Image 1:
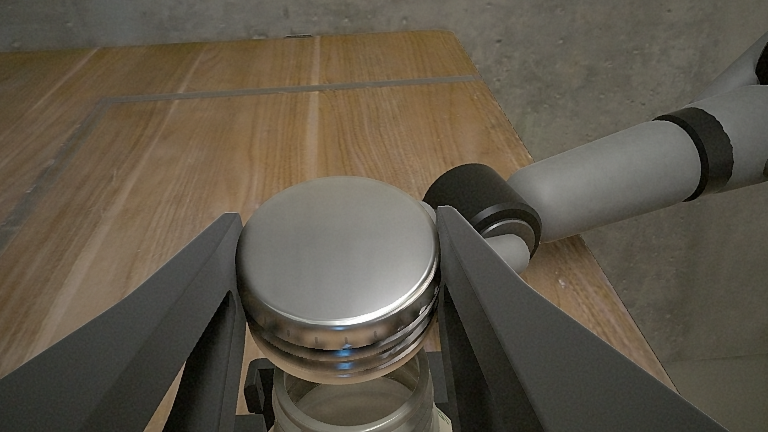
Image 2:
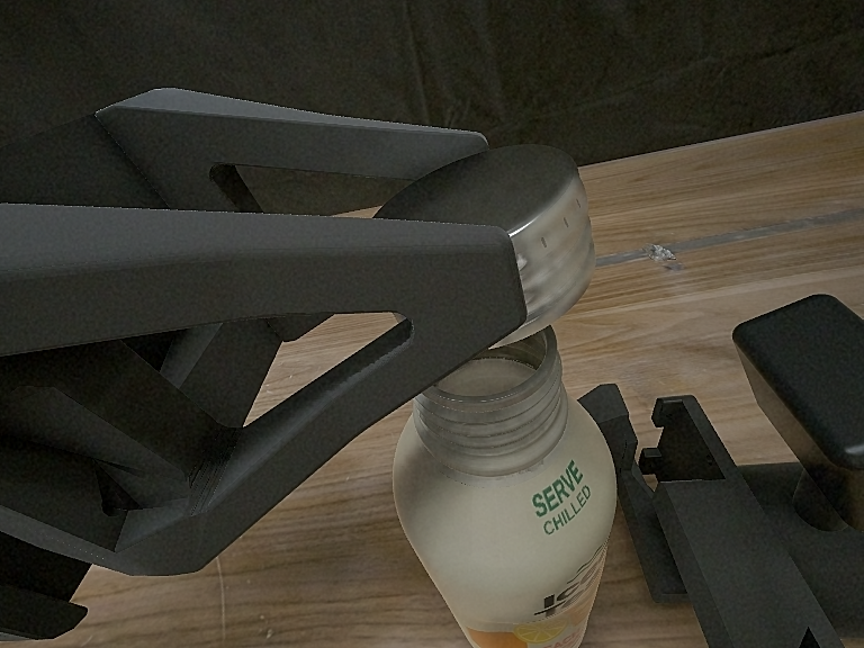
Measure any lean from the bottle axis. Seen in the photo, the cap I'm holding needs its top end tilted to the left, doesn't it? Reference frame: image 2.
No

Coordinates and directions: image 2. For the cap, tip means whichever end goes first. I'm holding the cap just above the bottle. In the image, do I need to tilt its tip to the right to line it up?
No

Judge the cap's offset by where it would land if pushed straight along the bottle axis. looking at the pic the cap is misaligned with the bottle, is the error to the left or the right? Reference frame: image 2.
to the right

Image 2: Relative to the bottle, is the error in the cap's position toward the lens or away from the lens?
Away from the lens

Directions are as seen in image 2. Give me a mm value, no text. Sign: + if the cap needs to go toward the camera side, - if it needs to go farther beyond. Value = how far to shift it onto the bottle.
1
